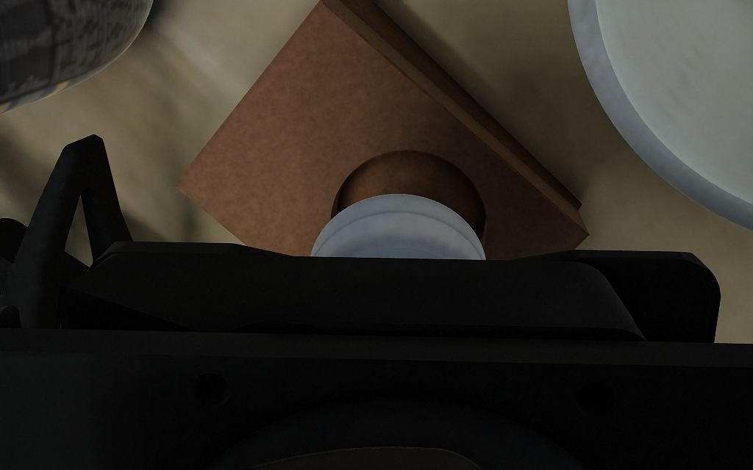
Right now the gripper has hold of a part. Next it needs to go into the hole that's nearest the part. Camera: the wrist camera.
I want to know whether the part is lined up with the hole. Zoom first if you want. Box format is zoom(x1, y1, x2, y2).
zoom(280, 110, 580, 410)
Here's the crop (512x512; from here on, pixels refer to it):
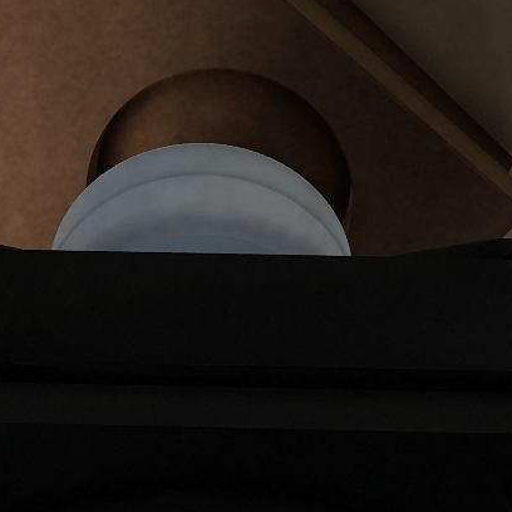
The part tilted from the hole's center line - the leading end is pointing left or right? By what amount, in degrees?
7 deg left
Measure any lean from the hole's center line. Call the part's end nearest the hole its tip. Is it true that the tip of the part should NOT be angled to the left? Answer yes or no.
yes
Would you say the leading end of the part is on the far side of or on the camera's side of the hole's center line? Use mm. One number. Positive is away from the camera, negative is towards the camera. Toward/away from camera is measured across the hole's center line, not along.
0
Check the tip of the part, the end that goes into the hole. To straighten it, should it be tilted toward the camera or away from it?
Away from it
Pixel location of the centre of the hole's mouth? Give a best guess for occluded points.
(217, 199)
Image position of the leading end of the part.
(200, 279)
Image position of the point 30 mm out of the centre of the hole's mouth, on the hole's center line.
(202, 258)
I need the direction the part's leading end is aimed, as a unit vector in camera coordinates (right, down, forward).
[0.02, -0.45, 0.89]
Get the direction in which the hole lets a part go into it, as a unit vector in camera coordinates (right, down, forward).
[0.11, -0.29, 0.95]
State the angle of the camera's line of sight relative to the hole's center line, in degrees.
17
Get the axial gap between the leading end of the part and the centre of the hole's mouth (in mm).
38
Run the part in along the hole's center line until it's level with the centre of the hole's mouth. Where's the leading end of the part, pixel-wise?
(219, 201)
